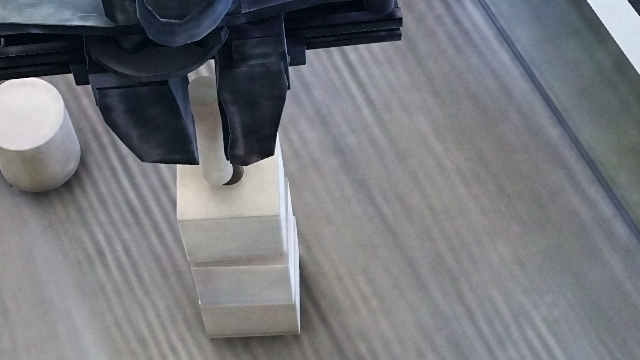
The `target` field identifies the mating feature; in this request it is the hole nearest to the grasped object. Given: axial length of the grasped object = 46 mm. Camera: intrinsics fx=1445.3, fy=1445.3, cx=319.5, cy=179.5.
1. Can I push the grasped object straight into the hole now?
Not yet. Swing the grasped object's top 3 degrees away from the camera, pivoting on its leading end. Move the grasped object 2.7 mm right and 2.2 mm away from the camera. Then guide it straight in.
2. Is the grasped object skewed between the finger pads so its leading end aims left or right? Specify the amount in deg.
0 degrees
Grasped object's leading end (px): (217, 172)
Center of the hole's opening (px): (227, 170)
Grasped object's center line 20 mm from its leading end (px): (211, 138)
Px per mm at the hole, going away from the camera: 3.0
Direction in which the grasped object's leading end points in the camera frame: [0.01, 0.44, 0.90]
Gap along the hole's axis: 4.0 mm
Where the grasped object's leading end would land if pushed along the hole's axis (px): (218, 179)
